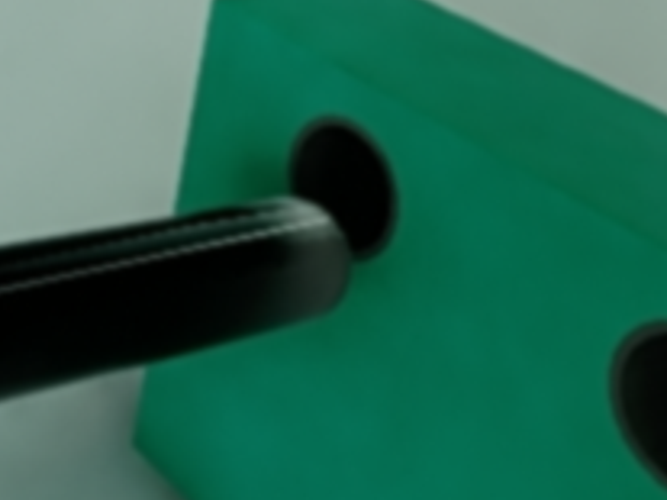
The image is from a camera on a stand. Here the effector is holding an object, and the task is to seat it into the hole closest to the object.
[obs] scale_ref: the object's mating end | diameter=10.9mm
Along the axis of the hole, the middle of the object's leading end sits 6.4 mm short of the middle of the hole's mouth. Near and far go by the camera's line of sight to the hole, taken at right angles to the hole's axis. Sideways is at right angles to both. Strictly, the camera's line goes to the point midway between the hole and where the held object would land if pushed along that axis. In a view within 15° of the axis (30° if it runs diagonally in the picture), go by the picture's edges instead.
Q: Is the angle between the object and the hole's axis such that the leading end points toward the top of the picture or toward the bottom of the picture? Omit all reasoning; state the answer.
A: Down

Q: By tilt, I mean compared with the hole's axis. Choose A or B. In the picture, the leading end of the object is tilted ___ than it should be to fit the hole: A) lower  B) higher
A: A

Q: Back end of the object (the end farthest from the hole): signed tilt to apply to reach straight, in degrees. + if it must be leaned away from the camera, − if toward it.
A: 10°

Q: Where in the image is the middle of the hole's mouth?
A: (341, 187)

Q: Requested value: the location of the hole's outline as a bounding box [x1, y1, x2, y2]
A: [295, 124, 390, 250]

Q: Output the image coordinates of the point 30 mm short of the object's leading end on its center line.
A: (84, 304)

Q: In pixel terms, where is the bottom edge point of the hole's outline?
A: (361, 250)

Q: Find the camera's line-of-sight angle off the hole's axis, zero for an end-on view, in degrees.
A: 45°

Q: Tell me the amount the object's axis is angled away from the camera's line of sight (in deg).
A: 36°

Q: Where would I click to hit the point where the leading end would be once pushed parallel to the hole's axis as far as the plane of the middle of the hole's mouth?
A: (356, 242)

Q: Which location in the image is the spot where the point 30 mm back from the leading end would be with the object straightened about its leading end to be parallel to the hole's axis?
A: (44, 327)
